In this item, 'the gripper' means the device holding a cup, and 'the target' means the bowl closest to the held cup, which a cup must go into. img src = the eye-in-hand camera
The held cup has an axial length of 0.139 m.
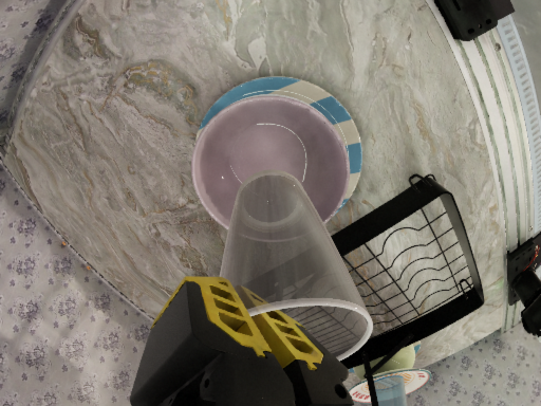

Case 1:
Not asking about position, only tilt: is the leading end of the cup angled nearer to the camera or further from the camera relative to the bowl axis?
nearer
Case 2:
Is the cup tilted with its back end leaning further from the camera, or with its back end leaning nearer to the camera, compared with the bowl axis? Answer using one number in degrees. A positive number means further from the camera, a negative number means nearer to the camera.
+3
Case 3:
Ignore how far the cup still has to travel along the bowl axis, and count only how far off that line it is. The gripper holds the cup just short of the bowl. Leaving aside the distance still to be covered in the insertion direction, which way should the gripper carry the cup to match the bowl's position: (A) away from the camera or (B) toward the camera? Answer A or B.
B
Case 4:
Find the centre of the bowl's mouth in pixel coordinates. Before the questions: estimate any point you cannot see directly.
[268, 178]
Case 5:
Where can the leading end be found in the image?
[270, 199]
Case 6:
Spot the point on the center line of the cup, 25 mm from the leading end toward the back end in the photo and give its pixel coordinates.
[273, 216]
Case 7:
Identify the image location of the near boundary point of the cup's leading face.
[275, 169]
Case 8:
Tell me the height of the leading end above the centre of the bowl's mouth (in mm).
22.2
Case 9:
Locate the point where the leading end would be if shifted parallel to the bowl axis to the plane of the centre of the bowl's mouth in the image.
[272, 188]
